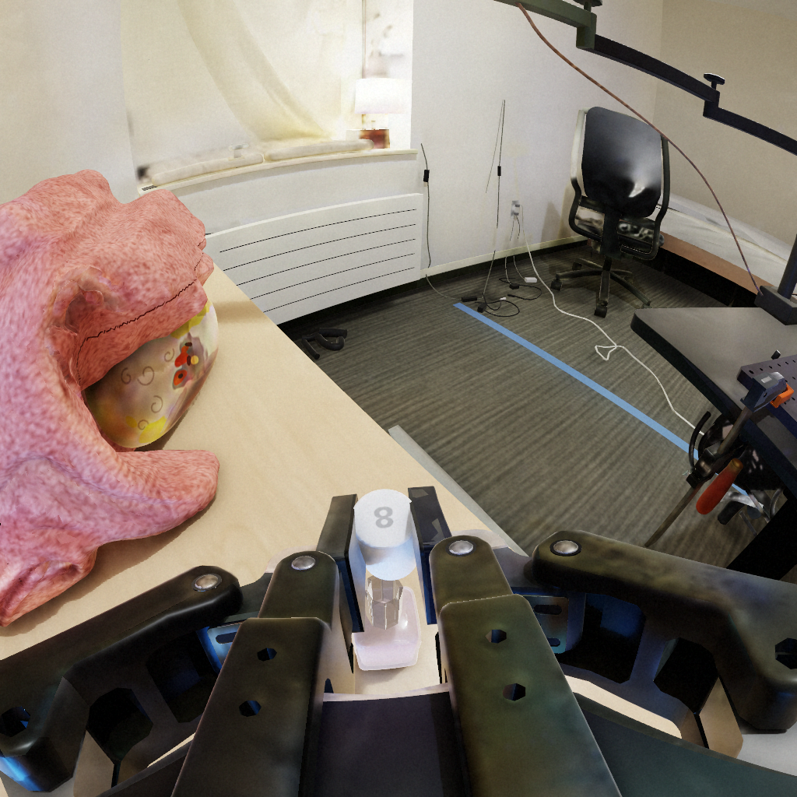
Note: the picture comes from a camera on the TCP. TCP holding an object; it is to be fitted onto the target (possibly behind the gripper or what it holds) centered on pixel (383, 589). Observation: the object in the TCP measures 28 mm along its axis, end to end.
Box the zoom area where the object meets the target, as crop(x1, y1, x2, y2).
crop(310, 430, 520, 640)
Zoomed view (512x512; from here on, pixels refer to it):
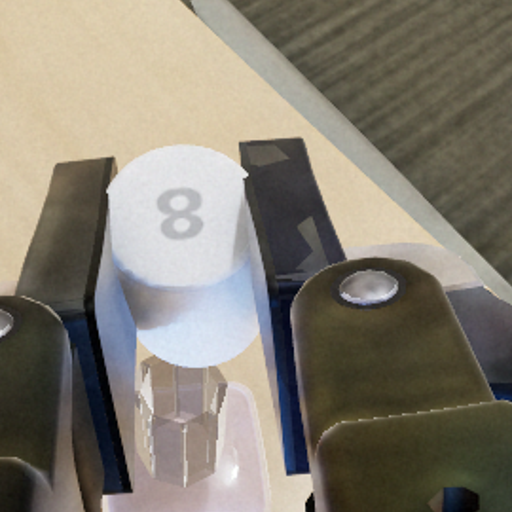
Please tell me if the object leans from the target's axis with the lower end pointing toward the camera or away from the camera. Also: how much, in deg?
9° away
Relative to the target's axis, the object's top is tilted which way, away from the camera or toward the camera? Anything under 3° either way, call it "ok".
toward
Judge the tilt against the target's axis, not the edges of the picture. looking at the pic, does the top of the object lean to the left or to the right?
left
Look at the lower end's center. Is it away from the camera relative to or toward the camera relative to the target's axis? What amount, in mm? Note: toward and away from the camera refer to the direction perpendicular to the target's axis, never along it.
5.0 mm away
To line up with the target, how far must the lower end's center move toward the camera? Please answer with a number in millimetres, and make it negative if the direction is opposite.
5.0
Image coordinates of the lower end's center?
(197, 302)
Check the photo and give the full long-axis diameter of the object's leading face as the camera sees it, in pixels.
139
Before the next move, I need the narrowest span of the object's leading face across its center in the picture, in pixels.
127
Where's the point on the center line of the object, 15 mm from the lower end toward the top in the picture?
(188, 258)
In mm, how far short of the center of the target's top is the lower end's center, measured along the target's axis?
16.3 mm
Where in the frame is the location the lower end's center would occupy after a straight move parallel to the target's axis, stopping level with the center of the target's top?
(197, 356)
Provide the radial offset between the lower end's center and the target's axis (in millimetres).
5.6
